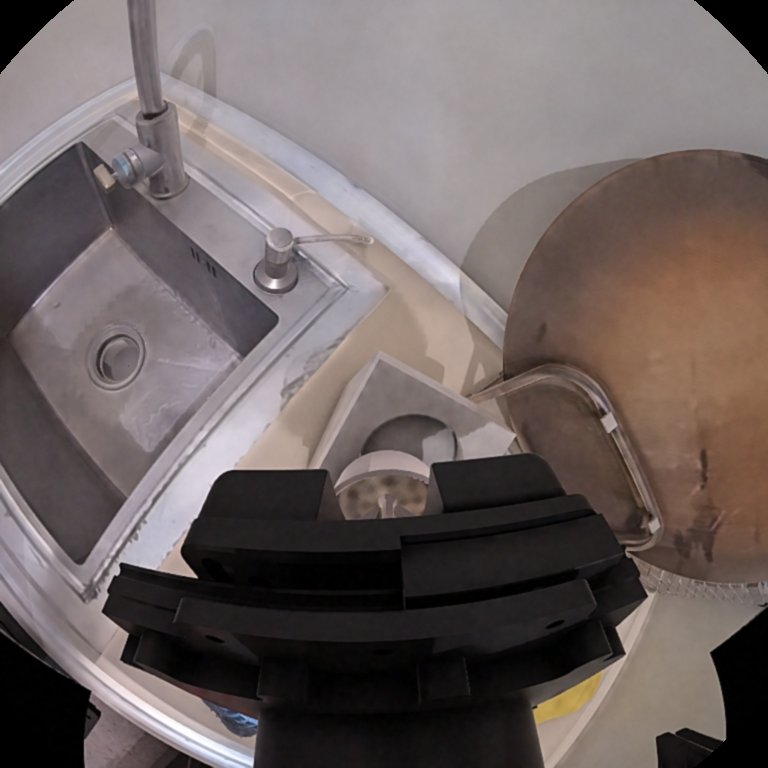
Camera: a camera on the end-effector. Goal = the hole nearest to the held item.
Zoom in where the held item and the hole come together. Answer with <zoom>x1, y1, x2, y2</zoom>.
<zoom>270, 320, 520, 570</zoom>
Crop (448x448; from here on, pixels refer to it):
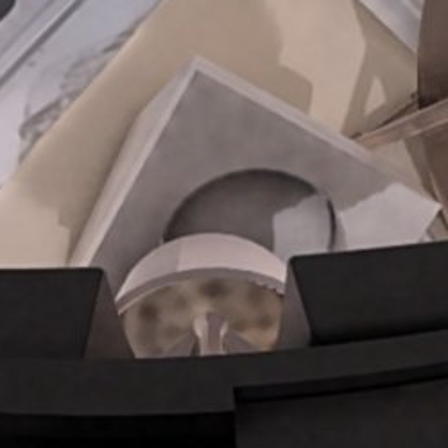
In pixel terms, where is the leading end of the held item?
[209, 317]
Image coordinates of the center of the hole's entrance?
[254, 258]
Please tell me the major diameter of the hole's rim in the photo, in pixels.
188
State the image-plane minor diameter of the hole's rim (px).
166
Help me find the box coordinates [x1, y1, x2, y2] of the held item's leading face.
[117, 232, 302, 391]
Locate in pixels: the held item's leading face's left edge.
[118, 326]
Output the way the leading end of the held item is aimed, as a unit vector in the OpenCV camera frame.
[-0.02, -0.19, 0.98]
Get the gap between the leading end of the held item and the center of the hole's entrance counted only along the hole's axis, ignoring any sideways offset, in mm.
19.5
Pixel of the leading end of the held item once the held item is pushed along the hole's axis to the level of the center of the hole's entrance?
[208, 286]
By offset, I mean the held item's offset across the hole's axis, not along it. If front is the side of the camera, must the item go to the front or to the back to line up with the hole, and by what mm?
To the front, 8.6 mm.
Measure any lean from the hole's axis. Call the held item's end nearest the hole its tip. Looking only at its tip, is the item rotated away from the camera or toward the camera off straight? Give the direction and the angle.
Away from the camera, 2°
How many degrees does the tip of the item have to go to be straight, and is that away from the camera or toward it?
2°, toward the camera
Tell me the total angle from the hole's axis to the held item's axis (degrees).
2
